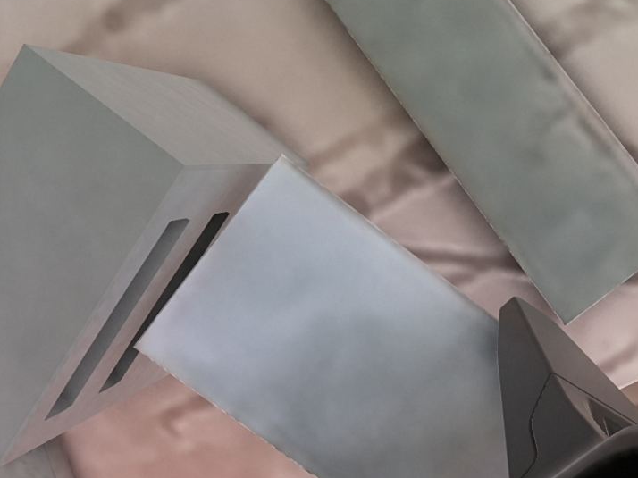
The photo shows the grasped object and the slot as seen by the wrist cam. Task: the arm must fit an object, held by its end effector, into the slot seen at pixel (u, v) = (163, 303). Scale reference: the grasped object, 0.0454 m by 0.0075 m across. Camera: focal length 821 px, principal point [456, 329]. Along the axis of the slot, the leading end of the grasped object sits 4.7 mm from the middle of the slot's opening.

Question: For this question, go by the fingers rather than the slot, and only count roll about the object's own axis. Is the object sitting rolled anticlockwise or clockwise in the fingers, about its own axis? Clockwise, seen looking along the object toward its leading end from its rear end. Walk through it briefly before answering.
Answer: Across its leading end, its midline runs from [139, 345] to [280, 153]
Square in the fingers, that would run from [166, 332] to [260, 154]
So it's rolled about 28° clockwise
Answer: clockwise

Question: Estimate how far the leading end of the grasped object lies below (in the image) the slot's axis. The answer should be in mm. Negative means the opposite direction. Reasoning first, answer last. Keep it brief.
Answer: Leading end at [210, 249], slot at [163, 303]
Gap along the axis ≈ 4.7 mm
Pushed straight in, it lands at [190, 234]
Its miss has a component of 71.1 px toward the top of the picture
Scale that way ≈ 5.13 px/mm
Offset = 71.1 / 5.13 = 13.9 mm
Answer: -13.9

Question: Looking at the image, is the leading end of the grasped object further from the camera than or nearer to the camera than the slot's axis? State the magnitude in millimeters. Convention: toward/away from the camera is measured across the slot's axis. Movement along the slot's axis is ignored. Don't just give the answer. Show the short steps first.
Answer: Leading end at [210, 249], slot at [163, 303]
Gap along the axis ≈ 4.7 mm
Pushed straight in, it lands at [190, 234]
Its miss has a component of 23.4 px nearer to the camera
Scale that way ≈ 1.47 px/mm
Offset = 23.4 / 1.47 = 15.9 mm
Answer: nearer, 15.9 mm

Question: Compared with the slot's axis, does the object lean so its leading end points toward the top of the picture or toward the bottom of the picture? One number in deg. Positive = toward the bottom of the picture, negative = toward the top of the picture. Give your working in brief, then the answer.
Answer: Leading end at [210, 249]
50 mm back along its center line: [422, 406]
If it were straight, that would be at [420, 409]
The difference has a component of 3.8 px toward the top of the picture
At about 5.26 px/mm, that's 3.8 / 5.26 = 0.7 mm
Its rear end leans asin(0.7 / 50) = 1° that way, so its leading end points toward the bottom of the picture
Answer: 1

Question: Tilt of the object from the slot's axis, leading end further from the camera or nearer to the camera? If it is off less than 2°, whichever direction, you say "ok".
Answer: ok

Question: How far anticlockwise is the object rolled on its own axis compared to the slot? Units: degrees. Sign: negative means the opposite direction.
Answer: -13

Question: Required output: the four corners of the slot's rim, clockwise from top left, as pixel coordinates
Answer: [213, 213], [231, 211], [118, 383], [96, 394]

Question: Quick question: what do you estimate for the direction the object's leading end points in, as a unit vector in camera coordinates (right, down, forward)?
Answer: [-0.80, -0.59, -0.04]

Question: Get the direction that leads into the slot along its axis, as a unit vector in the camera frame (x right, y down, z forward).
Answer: [-0.80, -0.60, -0.02]

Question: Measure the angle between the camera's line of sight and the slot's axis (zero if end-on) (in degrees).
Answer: 75°
